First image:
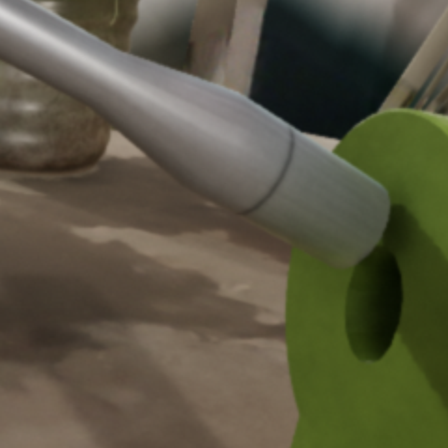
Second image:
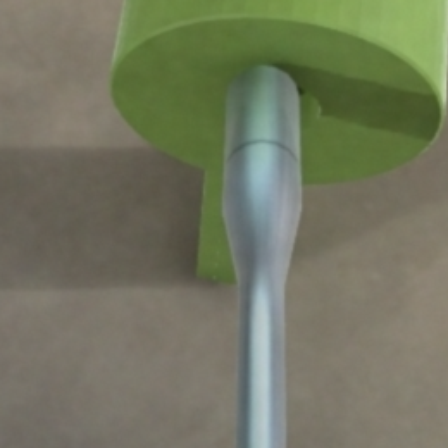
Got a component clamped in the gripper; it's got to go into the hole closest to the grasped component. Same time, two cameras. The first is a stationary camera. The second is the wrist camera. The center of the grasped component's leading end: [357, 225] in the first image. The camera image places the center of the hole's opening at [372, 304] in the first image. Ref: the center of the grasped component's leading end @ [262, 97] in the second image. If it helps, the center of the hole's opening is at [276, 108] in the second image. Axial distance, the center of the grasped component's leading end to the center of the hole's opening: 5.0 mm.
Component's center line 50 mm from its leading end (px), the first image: [85, 80]
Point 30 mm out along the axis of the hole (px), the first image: [198, 295]
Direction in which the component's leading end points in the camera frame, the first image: [0.75, 0.31, 0.58]
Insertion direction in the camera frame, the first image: [0.91, 0.04, 0.41]
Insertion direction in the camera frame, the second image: [0.07, -0.82, 0.57]
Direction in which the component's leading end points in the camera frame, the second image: [-0.04, -0.58, 0.81]
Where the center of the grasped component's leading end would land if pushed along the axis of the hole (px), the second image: [265, 74]
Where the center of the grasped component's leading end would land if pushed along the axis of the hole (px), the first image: [383, 228]

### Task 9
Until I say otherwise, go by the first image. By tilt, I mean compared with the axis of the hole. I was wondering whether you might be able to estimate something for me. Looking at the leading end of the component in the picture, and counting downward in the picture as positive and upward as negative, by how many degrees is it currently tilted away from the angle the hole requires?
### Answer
+17.4°

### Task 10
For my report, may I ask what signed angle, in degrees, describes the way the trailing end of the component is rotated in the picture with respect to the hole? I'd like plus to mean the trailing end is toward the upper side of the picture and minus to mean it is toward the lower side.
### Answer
+17.4°

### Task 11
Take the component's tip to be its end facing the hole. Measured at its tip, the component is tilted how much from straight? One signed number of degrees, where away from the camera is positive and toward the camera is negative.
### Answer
+11.6°

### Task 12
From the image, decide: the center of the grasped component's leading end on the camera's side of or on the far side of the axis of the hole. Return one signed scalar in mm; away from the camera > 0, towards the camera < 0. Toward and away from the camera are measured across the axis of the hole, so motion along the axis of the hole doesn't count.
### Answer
-1.7

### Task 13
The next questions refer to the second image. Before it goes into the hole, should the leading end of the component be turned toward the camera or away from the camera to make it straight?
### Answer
toward

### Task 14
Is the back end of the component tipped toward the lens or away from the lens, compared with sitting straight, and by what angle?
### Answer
Toward the lens, 20.4°
